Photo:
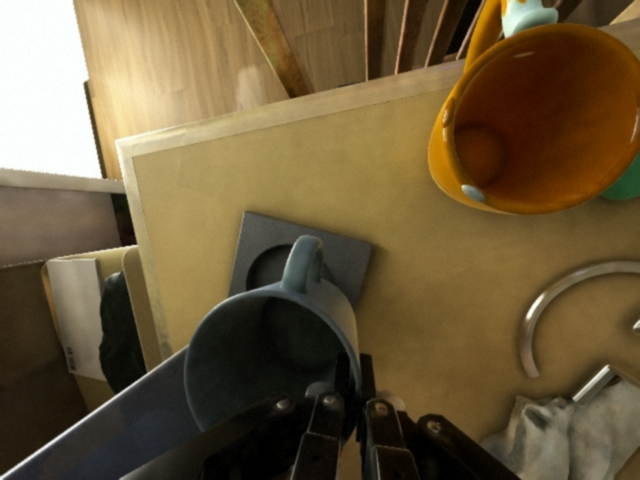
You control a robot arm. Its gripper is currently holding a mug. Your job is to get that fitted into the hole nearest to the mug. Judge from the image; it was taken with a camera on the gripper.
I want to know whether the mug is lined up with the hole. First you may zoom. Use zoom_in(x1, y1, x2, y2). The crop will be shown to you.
zoom_in(170, 170, 460, 460)
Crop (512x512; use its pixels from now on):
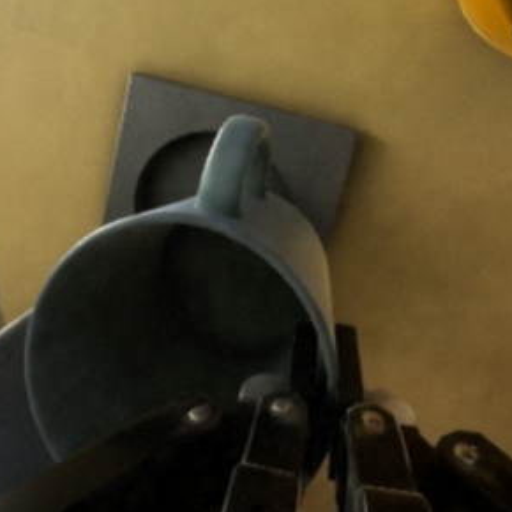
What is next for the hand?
Swing the mug's rear end 6° toward the bottom of the picture, pivoting on its leading end. Shift the mug 22.5 mm to the left and 18.2 mm toward the top of the picture. Then slide it straight in.
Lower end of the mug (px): (242, 270)
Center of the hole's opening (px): (210, 212)
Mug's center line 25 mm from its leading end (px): (229, 290)
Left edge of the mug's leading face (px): (161, 264)
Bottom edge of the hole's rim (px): (212, 290)
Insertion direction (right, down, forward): [0.17, -0.12, 0.98]
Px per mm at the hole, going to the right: 1.9
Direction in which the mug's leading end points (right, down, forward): [0.16, -0.01, 0.99]
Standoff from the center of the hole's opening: 26.1 mm
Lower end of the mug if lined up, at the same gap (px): (194, 229)
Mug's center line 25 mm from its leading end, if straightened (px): (228, 297)
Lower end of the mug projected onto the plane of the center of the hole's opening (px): (253, 248)
